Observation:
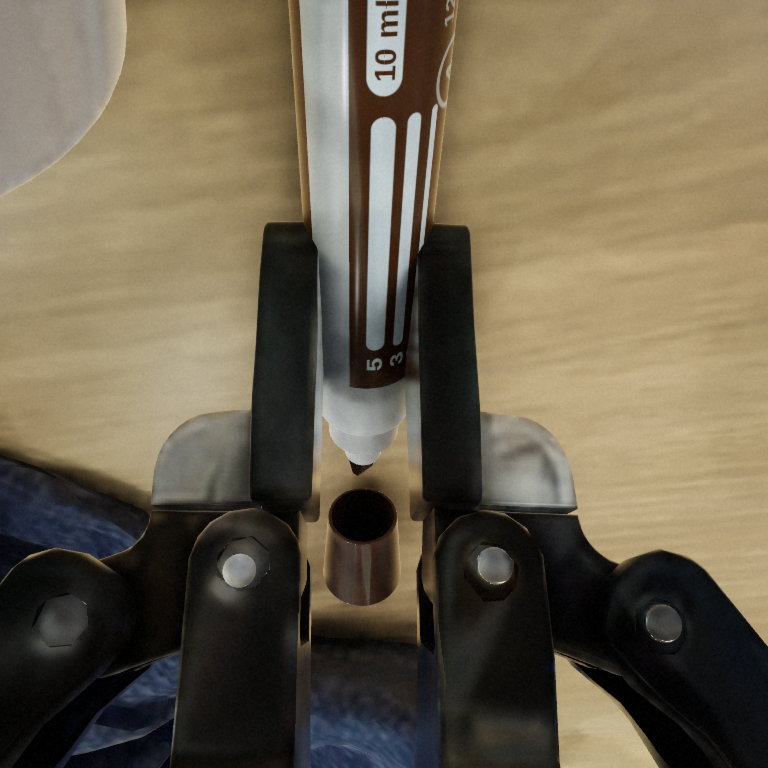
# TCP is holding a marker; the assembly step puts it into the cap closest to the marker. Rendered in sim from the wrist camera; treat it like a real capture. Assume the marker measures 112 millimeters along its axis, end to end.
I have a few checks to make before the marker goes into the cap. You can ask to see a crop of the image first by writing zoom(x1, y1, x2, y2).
zoom(170, 250, 520, 600)
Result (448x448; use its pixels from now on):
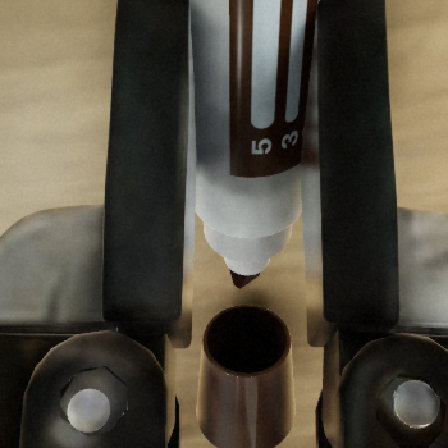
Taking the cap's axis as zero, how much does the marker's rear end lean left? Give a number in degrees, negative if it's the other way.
0
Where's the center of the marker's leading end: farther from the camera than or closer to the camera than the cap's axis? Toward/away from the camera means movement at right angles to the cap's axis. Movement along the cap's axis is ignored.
Closer
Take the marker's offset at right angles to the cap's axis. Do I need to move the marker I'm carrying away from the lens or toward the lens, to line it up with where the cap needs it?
I need to move it away from the lens.
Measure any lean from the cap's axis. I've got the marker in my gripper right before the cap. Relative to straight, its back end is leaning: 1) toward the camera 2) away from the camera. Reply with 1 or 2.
1
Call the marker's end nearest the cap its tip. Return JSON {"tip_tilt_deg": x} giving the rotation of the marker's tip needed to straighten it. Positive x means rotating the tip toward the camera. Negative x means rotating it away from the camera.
{"tip_tilt_deg": 3}
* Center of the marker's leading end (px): (248, 282)
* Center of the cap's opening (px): (246, 339)
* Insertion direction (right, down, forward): [-0.03, 0.72, 0.69]
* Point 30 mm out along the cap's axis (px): (248, 220)
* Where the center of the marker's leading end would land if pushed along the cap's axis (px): (247, 367)
